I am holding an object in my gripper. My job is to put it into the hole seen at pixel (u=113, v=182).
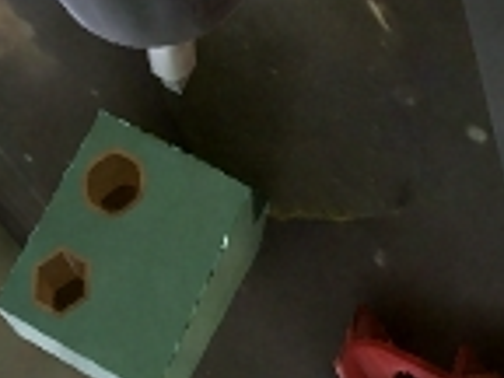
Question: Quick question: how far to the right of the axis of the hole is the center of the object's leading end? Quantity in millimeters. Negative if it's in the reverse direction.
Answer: 20.4
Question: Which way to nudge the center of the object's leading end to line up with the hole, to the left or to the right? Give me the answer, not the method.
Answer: left
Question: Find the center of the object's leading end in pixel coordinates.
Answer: [178, 89]
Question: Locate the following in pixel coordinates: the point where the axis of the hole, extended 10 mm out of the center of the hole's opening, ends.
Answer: [109, 171]
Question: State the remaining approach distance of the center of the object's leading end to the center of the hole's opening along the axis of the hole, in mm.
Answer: Unclear from this far: probably 33 to 67 mm. A closer look would settle it.
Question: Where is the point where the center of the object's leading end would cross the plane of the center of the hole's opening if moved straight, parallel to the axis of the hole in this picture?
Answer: [192, 167]
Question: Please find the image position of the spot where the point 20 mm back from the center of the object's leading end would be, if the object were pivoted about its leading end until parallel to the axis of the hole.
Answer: [173, 56]
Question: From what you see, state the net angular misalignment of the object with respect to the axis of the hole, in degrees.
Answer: 1
